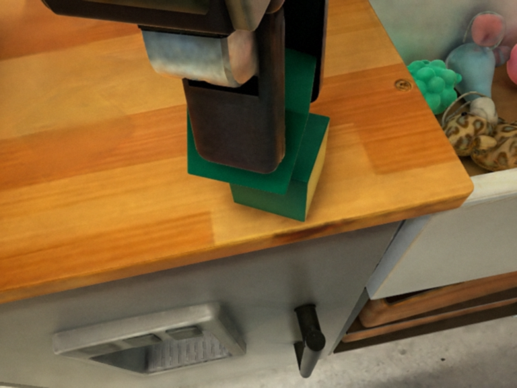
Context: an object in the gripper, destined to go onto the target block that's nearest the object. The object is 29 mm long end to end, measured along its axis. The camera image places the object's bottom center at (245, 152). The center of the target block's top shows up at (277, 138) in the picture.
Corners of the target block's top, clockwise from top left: (251, 99), (331, 116), (308, 183), (221, 161)
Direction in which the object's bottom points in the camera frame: [-0.13, 0.66, 0.74]
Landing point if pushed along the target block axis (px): (248, 166)
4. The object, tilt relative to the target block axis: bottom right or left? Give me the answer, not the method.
Left
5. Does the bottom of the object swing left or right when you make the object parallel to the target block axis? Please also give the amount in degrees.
Right, 12°
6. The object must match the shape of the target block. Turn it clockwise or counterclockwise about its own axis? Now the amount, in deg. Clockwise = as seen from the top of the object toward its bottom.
Clockwise, 9°
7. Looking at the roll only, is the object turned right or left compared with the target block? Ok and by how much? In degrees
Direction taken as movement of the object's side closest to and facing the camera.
Right, 9°
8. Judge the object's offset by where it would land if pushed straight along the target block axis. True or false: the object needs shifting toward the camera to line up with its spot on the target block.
False
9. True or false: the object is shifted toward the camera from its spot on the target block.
True
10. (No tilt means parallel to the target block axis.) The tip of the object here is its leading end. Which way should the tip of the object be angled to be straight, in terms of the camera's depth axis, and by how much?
Away from the camera, 10°
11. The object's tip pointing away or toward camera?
toward
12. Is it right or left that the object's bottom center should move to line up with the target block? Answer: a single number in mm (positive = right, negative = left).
10.9
